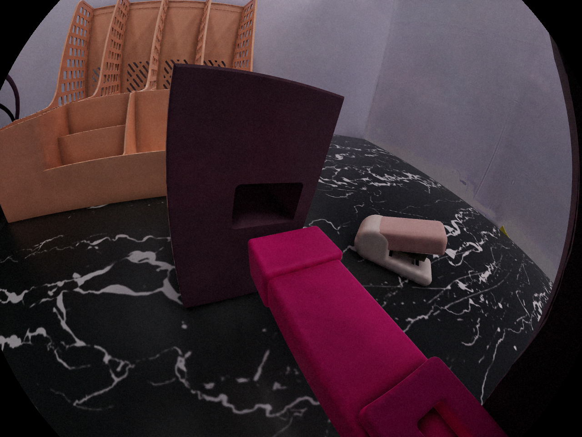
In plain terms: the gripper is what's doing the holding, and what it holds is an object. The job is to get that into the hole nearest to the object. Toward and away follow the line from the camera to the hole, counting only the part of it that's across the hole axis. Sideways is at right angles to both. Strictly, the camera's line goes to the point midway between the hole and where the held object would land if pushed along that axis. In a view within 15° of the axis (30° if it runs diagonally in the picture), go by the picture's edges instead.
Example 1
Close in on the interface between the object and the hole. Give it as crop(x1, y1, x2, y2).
crop(140, 80, 460, 400)
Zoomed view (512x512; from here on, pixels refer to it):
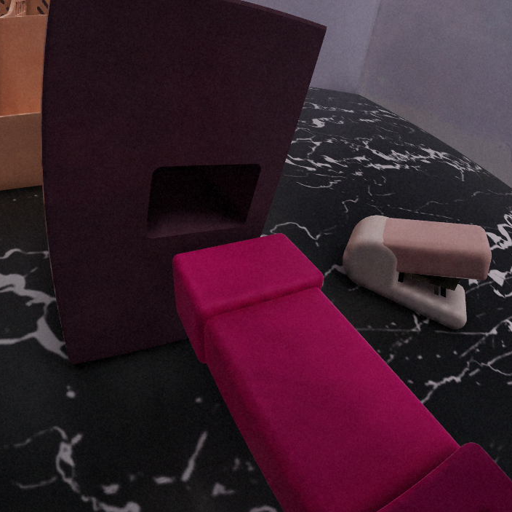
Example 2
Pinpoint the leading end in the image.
[228, 270]
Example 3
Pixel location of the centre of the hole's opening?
[204, 200]
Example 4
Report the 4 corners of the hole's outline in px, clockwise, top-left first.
[153, 167], [262, 163], [244, 226], [145, 239]
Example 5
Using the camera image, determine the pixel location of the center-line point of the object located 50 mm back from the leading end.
[380, 491]
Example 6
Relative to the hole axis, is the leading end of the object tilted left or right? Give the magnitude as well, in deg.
right, 1 degree
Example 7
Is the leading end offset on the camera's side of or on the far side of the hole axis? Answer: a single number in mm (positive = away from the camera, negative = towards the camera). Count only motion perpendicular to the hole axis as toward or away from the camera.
2
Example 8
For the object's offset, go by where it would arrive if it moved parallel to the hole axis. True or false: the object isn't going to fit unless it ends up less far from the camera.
True
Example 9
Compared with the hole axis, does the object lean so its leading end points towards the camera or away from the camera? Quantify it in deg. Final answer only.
away, 9 degrees
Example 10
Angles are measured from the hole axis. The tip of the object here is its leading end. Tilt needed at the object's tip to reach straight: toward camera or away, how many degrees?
Toward, 9°
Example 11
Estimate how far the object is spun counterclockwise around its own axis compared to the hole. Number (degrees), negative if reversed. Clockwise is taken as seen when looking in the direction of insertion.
9
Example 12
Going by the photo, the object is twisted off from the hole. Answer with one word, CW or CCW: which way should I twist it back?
CW
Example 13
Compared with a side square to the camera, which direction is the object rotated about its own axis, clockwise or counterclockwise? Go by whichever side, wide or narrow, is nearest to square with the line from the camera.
clockwise
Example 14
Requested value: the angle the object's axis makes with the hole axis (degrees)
9 degrees
